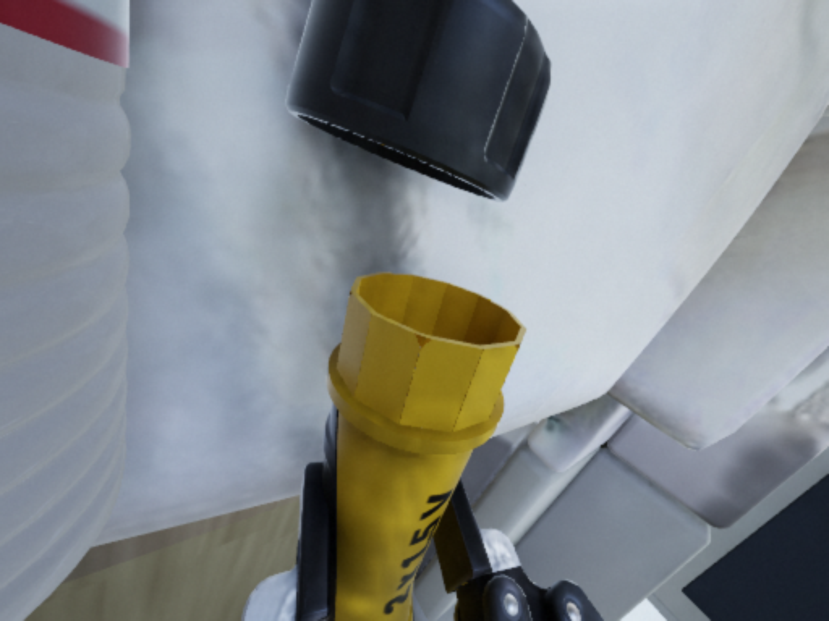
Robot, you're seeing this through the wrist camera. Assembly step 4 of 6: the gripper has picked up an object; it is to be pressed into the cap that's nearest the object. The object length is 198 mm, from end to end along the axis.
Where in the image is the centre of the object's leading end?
(439, 302)

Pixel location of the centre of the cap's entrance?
(403, 161)

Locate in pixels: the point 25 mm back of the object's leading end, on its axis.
(415, 380)

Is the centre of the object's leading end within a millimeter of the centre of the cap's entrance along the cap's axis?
no

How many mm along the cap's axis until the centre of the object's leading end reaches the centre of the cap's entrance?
27.7 mm

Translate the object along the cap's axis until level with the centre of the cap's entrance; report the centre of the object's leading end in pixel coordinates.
(486, 195)

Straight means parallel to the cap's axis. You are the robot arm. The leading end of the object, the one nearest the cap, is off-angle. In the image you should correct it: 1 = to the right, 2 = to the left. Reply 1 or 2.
1

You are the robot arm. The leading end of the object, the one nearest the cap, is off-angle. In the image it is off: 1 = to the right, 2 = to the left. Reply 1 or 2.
2

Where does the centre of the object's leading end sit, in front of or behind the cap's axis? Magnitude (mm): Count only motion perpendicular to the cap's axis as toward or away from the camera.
Unclear from this view: probably between 7.0 mm in front and 4.0 mm behind. A closer look or another angle would help.

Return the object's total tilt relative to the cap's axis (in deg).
7
